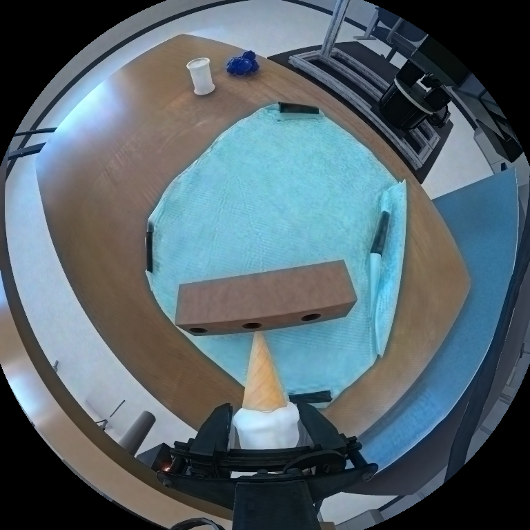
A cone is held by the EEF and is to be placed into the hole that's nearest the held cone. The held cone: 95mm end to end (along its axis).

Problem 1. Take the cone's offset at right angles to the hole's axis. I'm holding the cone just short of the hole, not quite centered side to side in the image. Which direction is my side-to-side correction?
Leftward.

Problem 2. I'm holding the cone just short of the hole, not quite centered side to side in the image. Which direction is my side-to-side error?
Rightward.

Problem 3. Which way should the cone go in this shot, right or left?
It should go left.
